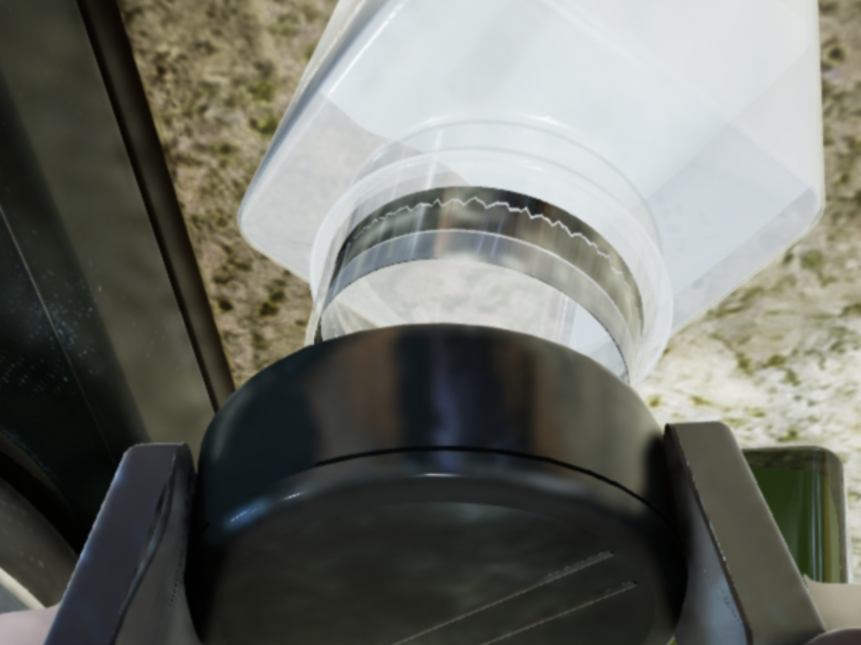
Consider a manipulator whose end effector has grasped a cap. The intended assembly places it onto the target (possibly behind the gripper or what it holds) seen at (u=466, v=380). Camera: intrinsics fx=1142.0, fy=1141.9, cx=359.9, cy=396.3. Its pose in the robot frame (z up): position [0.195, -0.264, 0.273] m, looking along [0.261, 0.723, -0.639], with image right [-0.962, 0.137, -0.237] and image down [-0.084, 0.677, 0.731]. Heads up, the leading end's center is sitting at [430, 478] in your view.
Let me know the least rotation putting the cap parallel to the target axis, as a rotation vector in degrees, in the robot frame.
[3, 12, 0]
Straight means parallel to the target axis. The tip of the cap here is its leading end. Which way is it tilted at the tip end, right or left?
left
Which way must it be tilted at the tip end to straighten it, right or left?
right
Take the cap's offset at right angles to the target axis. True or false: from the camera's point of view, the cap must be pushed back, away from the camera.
True
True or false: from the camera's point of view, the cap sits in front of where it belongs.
True
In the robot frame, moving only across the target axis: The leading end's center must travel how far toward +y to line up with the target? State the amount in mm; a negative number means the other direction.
13.8
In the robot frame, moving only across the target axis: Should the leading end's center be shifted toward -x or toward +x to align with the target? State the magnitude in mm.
1.8 mm +x
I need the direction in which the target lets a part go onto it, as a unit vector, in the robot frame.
[0.00, 0.00, -1.00]
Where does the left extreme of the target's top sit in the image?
[302, 339]
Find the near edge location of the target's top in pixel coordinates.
[498, 255]
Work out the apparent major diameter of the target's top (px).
342
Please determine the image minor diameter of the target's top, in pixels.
228
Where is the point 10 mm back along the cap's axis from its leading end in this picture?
[432, 550]
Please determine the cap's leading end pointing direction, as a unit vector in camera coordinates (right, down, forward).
[0.02, -0.77, 0.64]
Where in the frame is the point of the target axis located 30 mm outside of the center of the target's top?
[424, 550]
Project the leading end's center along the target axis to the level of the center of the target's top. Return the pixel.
[472, 311]
